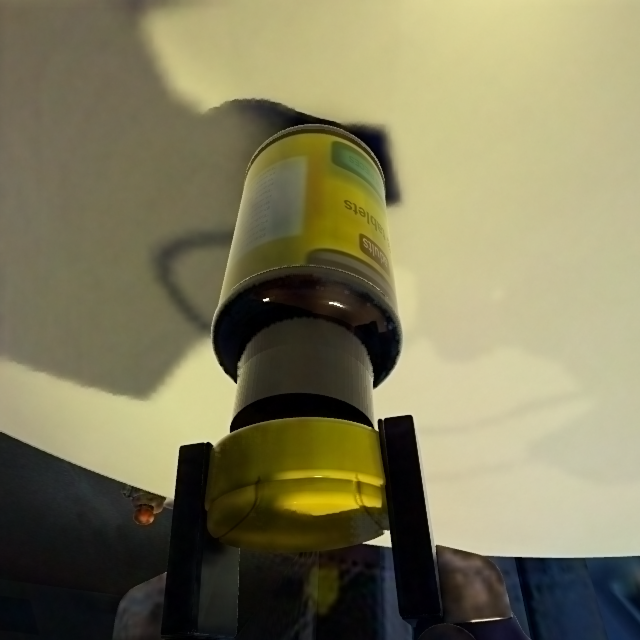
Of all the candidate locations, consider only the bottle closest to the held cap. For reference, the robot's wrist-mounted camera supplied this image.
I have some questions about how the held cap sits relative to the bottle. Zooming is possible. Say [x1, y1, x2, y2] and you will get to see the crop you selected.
[140, 330, 440, 630]
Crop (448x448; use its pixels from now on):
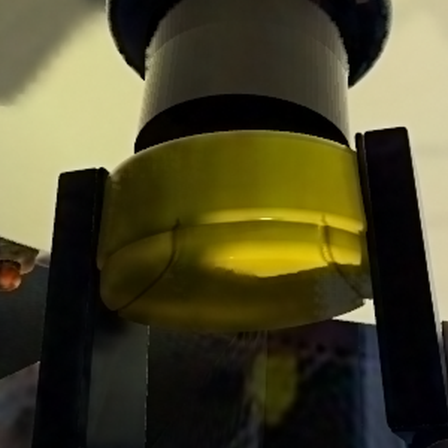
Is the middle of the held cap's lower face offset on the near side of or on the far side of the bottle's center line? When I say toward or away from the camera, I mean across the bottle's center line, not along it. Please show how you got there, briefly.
Leading end at (240,189), bottle at (242,160)
Gap along the axis ≈ 3.7 mm
Pushed straight on, it lands at (241,168)
Its miss has a component of 7.4 px to the far side
Scale that way ≈ 3.53 px/mm
Offset = 7.4 / 3.53 = 2.1 mm
So: Far side
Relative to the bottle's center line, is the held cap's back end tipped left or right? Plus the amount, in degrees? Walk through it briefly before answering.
Leading end at (240,189)
10 mm back along its center line: (243,256)
If it were straight, that would be at (236,252)
The difference has a component of 6.6 px right
At about 7.02 px/mm, that's 6.6 / 7.02 = 0.9 mm
Its back end leans asin(0.9 / 10) = 5° that way, so its leading end points left
So: Right, 5°
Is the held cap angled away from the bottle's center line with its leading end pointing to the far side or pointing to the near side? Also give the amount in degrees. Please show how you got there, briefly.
If it were straight, the held cap would be seen about 60° from end-on
It's seen about 68° from end-on
Its back end leans 68 - 60 = 8° to the far side, so its leading end points to the near side
So: Near side, 8°
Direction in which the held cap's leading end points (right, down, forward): [-0.06, -0.81, 0.59]
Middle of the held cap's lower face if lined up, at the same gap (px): (241,182)
